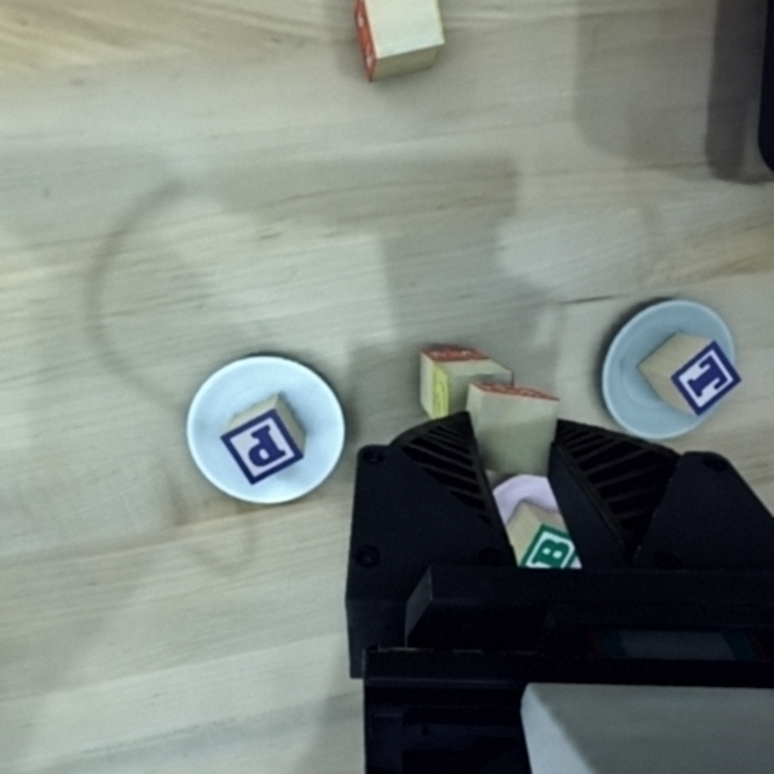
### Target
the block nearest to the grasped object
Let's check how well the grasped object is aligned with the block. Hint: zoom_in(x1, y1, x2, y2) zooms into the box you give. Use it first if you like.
zoom_in(430, 330, 580, 480)
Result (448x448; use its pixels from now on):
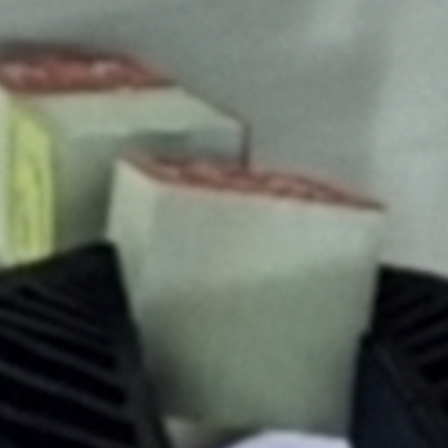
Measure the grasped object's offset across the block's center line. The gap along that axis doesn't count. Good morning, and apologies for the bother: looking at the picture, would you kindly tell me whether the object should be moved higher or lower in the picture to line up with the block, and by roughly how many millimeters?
Higher, by 4.5 mm
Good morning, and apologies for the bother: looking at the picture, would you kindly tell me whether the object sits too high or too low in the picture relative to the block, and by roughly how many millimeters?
Too low, by 4.5 mm
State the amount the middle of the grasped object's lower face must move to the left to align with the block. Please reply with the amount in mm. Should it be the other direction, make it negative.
5.7
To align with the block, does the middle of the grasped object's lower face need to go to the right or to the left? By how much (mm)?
5.7 mm left
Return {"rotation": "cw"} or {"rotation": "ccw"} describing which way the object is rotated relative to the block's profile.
{"rotation": "cw"}
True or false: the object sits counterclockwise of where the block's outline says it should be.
False.
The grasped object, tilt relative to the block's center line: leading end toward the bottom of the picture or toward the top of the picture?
down
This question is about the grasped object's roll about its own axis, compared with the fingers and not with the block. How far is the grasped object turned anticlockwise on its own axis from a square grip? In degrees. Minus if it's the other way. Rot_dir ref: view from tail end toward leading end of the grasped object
-6
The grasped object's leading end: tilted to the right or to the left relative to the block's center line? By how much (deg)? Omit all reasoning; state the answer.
7 deg right
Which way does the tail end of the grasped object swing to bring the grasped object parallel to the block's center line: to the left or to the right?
right
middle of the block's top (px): (150, 225)
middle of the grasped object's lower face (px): (202, 268)
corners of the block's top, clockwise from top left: (50, 137), (249, 124), (244, 309), (52, 325)
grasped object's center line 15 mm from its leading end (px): (227, 288)
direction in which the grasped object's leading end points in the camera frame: [0.01, -0.11, 0.99]
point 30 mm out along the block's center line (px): (222, 289)
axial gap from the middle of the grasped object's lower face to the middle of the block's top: 7.3 mm
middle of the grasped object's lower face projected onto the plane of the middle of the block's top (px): (185, 253)
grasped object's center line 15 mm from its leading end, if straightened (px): (241, 302)
